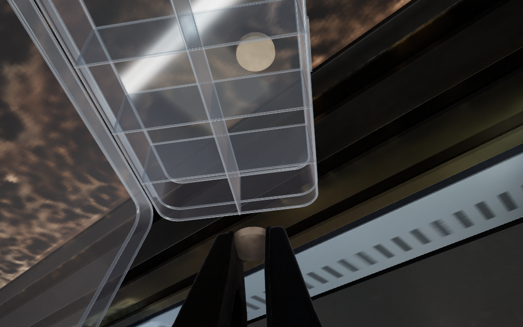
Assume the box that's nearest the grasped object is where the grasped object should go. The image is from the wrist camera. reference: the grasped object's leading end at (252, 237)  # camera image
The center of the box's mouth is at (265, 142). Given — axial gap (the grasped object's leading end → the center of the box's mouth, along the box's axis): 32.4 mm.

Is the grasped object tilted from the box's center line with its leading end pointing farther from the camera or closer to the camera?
Farther
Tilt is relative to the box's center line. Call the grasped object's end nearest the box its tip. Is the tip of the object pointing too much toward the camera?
No
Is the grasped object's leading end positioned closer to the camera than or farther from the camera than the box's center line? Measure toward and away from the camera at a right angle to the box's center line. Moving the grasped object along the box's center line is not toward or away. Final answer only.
Farther
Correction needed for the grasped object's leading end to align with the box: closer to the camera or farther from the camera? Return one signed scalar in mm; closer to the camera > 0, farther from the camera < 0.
+4.3
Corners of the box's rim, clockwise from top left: (211, 121), (309, 108), (313, 161), (227, 172)
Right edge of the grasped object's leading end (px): (274, 236)
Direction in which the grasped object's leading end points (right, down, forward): [-0.03, -0.66, 0.75]
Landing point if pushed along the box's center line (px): (250, 152)
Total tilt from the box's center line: 7 deg
